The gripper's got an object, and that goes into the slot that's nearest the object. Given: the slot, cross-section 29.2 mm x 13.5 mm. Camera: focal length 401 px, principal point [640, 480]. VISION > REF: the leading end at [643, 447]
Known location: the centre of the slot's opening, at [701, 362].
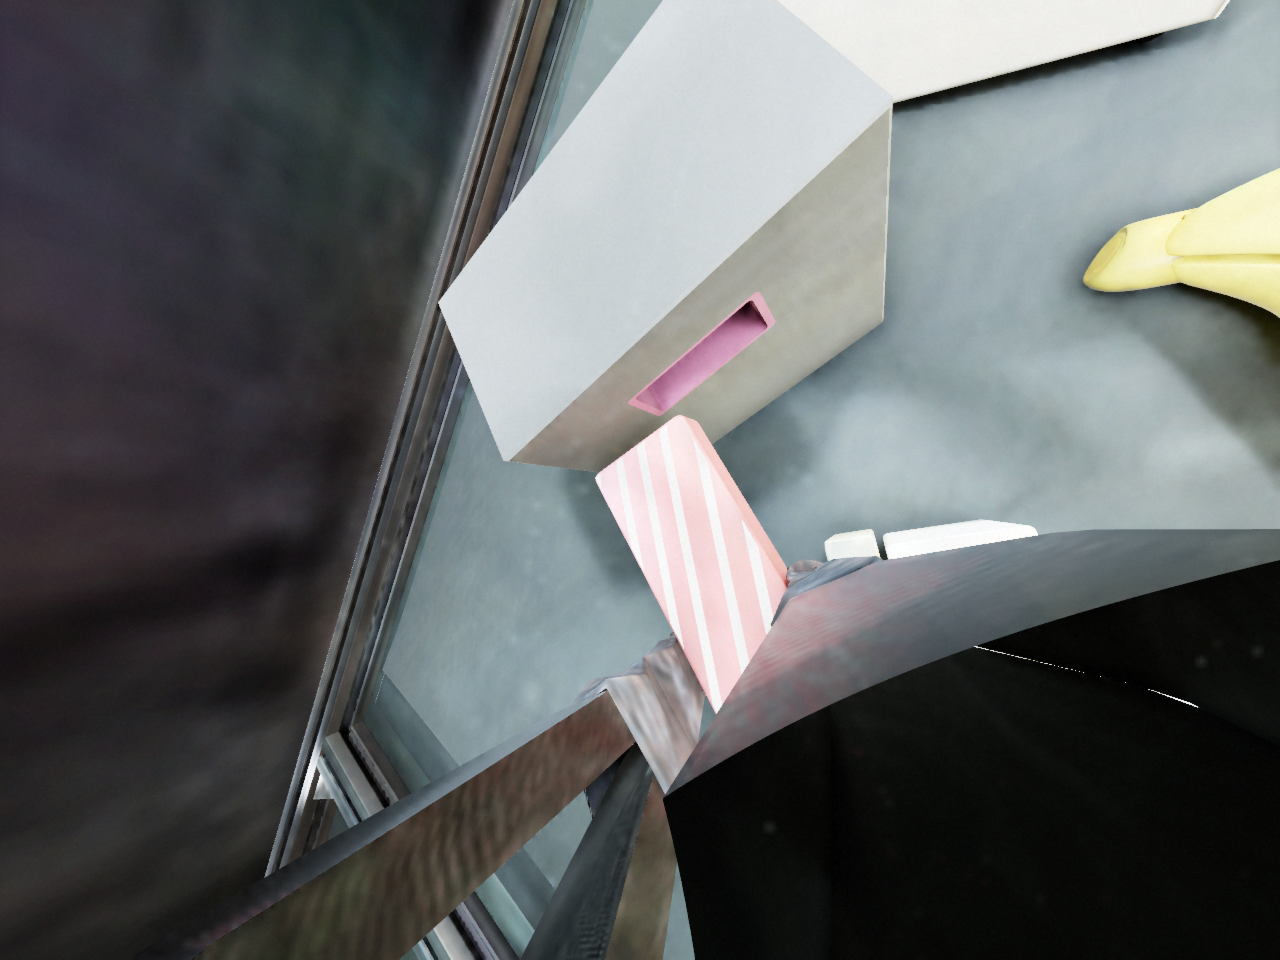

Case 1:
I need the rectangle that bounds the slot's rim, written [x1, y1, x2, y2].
[634, 298, 768, 411]
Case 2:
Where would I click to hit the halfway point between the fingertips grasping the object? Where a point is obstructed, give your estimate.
[747, 615]
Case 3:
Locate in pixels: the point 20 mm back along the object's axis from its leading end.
[687, 526]
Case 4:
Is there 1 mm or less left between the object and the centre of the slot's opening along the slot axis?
no
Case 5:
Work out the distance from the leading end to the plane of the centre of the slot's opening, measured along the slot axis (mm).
7.6
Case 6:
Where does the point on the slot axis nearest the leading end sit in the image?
[719, 390]
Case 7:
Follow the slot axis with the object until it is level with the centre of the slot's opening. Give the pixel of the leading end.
[628, 420]
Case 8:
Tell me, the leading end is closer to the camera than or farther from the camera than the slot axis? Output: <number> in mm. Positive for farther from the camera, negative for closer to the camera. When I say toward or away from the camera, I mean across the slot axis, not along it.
+4.2
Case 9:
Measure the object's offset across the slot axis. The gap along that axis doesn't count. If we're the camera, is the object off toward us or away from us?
away from us
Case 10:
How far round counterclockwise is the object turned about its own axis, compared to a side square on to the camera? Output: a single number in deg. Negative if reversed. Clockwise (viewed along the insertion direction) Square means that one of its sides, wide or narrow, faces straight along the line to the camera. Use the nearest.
+21
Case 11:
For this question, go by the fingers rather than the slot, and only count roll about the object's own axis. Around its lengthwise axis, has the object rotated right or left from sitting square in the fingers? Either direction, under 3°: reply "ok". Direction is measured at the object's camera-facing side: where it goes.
ok
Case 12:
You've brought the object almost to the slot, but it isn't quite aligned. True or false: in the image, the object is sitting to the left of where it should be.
True
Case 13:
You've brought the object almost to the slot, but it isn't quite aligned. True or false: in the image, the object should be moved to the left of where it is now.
False
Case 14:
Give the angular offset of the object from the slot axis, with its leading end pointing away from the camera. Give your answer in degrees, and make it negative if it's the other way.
-5
